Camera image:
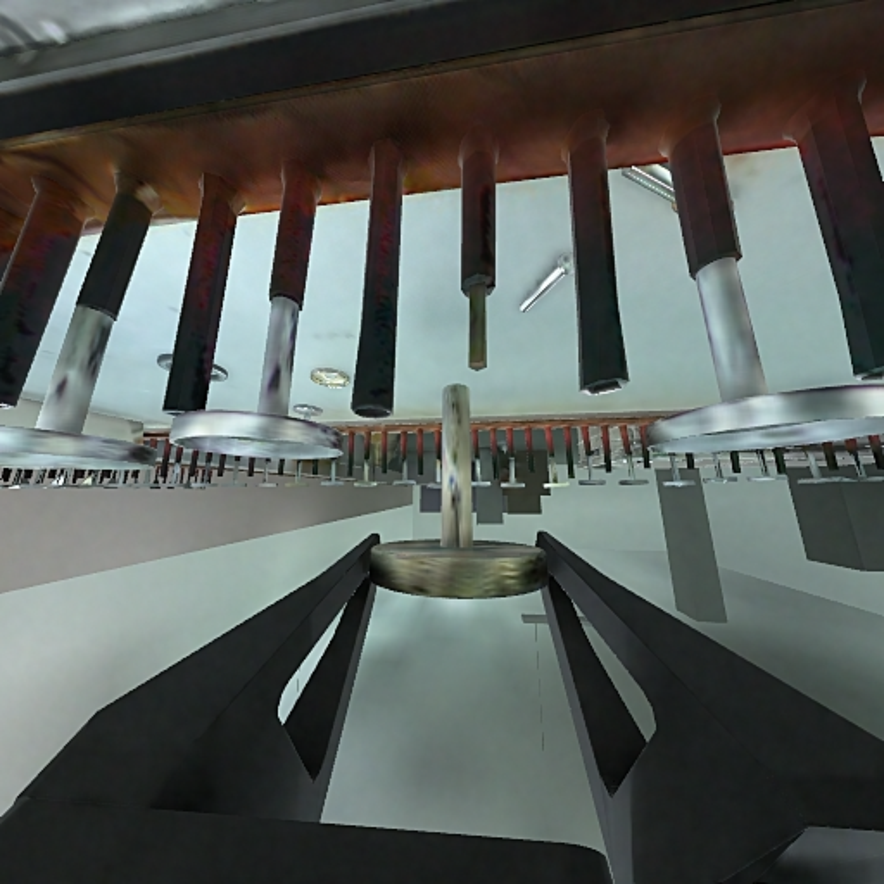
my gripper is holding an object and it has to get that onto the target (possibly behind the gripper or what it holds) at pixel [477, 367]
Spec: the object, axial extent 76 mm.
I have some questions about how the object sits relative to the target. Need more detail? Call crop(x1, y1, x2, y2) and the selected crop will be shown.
crop(370, 290, 550, 470)
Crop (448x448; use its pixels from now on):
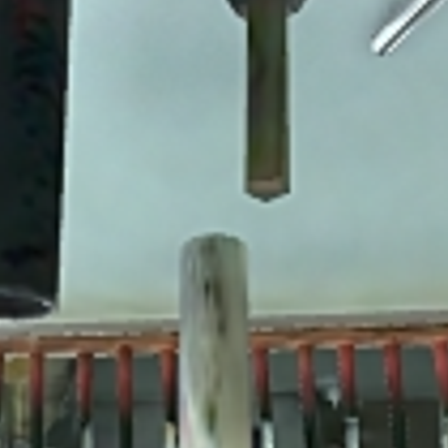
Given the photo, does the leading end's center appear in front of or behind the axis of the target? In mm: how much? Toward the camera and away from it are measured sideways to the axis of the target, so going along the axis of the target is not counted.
Behind, 5 mm
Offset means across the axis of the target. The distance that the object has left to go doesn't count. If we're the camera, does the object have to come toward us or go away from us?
toward us
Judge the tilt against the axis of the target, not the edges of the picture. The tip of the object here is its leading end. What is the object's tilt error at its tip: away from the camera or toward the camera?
The tip is off by 5.0° away from the camera.
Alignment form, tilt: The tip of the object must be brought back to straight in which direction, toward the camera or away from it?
The tip must be brought back 5.0° toward the camera.
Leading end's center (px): (214, 250)
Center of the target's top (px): (267, 192)
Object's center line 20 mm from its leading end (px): (214, 354)
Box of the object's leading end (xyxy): [180, 233, 248, 265]
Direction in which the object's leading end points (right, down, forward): [0.01, -0.96, 0.27]
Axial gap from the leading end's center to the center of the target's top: 8 mm
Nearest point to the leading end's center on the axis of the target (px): (269, 236)
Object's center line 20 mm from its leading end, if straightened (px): (215, 356)
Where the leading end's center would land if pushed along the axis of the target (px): (213, 208)
